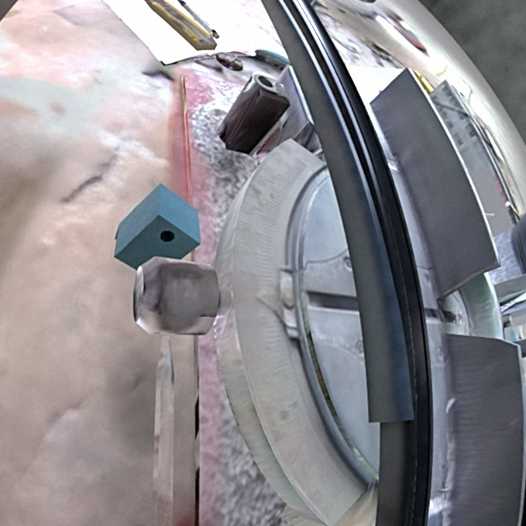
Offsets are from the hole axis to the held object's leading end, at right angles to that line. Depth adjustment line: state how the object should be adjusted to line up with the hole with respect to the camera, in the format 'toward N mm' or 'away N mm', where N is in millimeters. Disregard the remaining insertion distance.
toward 7 mm
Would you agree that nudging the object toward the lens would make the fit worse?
No
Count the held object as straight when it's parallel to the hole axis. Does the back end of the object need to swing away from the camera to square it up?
No
